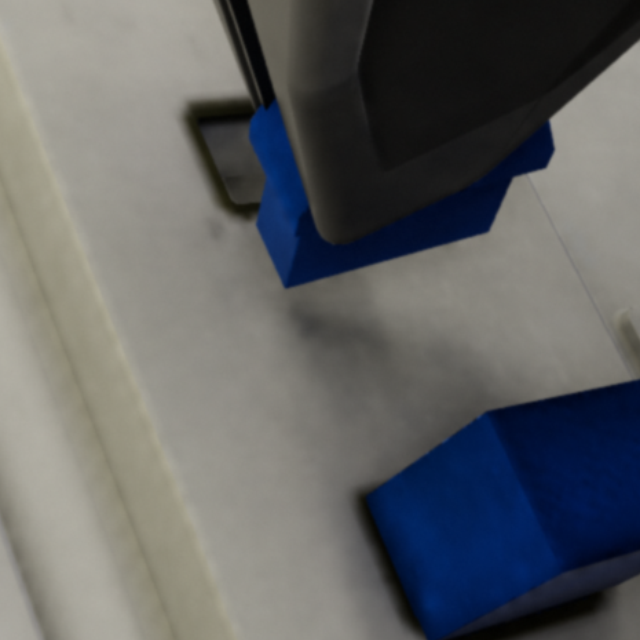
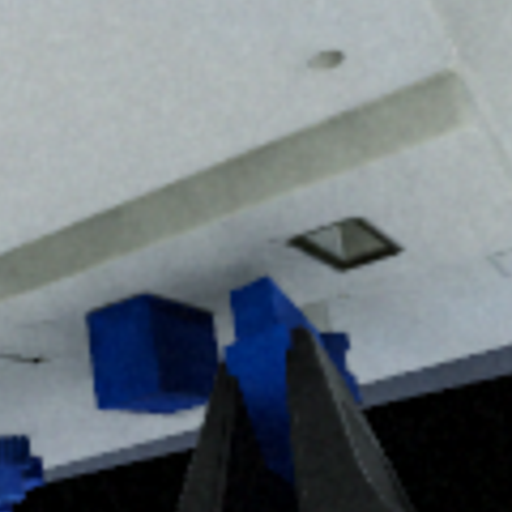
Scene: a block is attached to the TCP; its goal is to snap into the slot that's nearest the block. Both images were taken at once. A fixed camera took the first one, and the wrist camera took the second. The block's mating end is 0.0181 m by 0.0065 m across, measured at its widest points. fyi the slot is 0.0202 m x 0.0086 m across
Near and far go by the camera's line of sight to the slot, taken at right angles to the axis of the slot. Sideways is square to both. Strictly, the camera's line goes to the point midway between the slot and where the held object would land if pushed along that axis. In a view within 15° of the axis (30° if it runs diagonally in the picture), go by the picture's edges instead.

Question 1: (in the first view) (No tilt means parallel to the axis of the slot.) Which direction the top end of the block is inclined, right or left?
It is inclined to the left.
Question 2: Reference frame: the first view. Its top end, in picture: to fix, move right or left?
right
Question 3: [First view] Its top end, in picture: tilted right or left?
left
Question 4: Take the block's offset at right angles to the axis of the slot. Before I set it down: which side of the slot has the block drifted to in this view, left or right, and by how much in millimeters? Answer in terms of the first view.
Right, 8.3 millimeters
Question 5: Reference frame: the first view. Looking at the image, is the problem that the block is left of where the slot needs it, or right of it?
It's right of it.
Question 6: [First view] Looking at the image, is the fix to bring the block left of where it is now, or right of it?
The fix is to bring it left.
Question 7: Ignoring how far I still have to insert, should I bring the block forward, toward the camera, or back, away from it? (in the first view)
I should bring it back.
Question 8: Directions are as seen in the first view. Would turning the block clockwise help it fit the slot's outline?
No.
